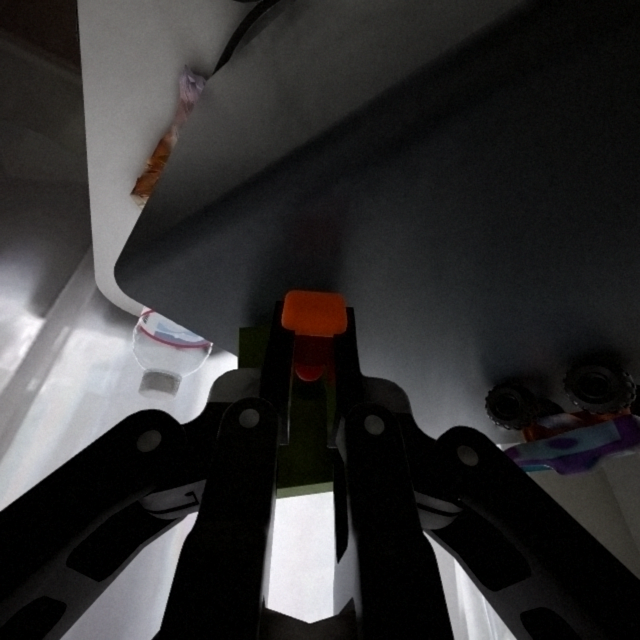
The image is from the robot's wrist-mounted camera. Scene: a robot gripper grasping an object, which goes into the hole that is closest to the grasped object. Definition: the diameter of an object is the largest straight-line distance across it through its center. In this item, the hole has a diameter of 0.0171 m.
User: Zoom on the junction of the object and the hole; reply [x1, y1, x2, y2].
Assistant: [190, 260, 400, 470]
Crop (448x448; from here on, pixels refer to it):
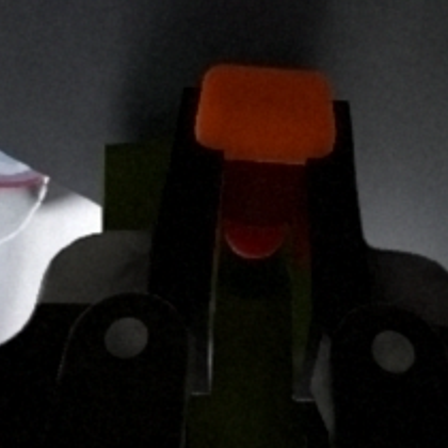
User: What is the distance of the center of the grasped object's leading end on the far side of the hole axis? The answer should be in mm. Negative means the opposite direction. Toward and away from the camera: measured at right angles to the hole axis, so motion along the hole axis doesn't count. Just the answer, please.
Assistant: -2.9
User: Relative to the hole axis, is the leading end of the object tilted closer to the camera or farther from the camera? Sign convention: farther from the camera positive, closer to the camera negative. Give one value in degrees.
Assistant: -22
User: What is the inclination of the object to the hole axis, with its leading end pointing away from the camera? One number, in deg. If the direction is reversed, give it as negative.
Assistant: -22
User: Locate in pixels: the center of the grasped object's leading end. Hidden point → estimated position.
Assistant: [252, 249]
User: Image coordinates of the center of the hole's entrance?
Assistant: [254, 252]
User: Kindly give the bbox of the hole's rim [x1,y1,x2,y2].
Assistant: [205, 209, 301, 299]
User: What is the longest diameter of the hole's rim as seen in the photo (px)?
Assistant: 96 px
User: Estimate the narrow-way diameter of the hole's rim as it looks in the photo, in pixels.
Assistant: 89 px
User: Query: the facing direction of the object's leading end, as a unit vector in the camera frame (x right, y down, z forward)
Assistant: [-0.09, 0.82, 0.57]
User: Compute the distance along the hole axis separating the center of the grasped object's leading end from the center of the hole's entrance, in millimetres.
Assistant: 8.2 mm
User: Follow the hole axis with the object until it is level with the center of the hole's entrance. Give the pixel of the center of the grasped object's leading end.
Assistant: [250, 267]
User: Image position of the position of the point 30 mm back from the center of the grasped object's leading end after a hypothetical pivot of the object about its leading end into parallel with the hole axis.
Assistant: [263, 156]
